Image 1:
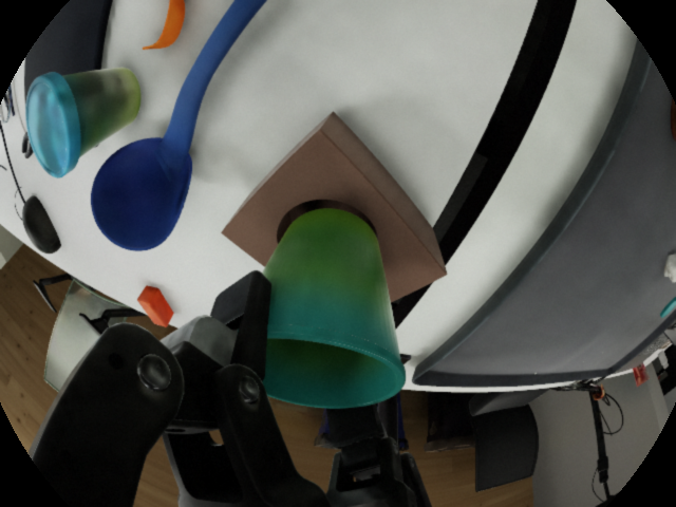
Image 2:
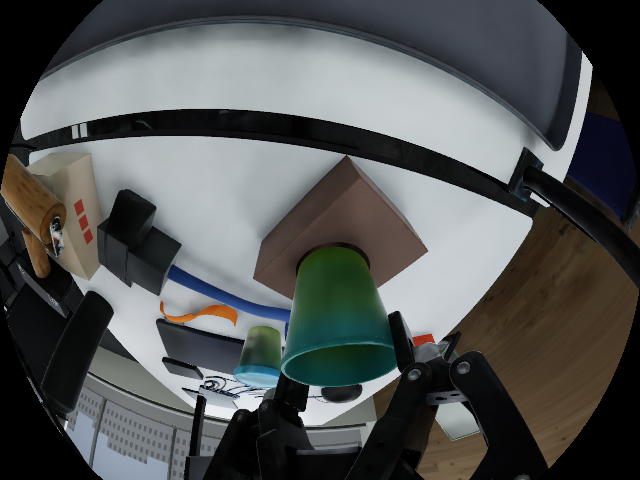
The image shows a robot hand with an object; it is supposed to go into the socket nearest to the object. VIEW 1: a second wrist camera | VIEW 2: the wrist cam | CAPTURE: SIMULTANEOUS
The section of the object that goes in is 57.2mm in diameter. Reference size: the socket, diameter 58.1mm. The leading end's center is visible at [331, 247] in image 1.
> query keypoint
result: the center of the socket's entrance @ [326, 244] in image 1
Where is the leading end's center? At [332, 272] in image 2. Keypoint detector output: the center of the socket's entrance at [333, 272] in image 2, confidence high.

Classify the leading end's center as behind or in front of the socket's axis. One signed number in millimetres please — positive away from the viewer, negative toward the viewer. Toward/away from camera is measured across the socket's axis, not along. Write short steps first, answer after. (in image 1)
Image 1: leading end at [331, 247], socket at [326, 244]
Image 2: leading end at [332, 272], socket at [333, 272]
Let g be the gap along the axis, d the offset away from image 1's camera, and s the offset to the right in image 1
s ≈ 2.7 mm
In image 1 it looks 1.1 mm out along the axis: 0.64 g + 0.77 d - 0.01 s = 1.1
In image 2 it looks -0.4 mm across the axis (right is positive): 0.97 d + 0.24 s = -0.4
Solving: g = 3.1 mm, d = -1.1 mm
=> -1.1
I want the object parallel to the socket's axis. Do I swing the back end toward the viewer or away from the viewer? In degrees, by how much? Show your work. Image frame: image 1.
If it were straight, the object would be seen about 40° from end-on
It's seen about 39° from end-on
Its back end leans 40 - 39 = 1° toward the viewer, so its leading end points away from the viewer
=> 1° away
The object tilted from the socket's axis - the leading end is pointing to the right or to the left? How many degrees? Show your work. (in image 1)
Leading end at [331, 247]
50 mm back along its center line: [318, 323]
If it were straight, that would be at [317, 325]
The difference has a component of 0.8 px to the right
At about 2.43 px/mm, that's 0.8 / 2.43 = 0.3 mm
Its back end leans asin(0.3 / 50) = 0° that way
=> 0°
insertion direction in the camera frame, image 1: [0.09, -0.65, 0.75]
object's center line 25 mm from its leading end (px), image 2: [335, 298]
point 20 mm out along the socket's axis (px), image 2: [336, 291]
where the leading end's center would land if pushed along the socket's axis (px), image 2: [332, 269]
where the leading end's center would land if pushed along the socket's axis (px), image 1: [331, 244]
